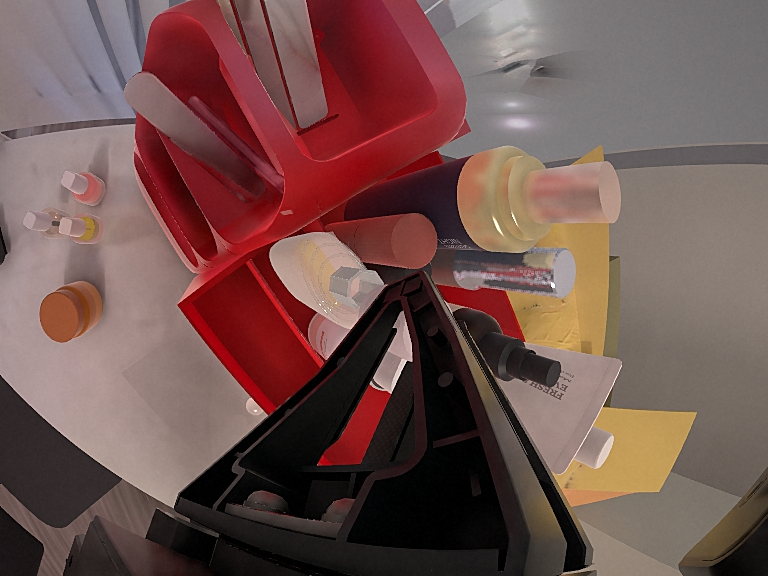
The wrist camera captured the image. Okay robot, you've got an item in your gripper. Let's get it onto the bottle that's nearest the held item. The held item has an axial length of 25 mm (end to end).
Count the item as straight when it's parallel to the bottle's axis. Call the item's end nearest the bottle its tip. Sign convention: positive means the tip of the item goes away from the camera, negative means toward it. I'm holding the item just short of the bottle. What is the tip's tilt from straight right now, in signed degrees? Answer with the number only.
-4.1
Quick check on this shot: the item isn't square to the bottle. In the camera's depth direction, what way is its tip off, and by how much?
Toward the camera, 4.1°
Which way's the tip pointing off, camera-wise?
Toward the camera.
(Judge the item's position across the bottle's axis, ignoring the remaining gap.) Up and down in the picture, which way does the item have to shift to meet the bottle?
Up
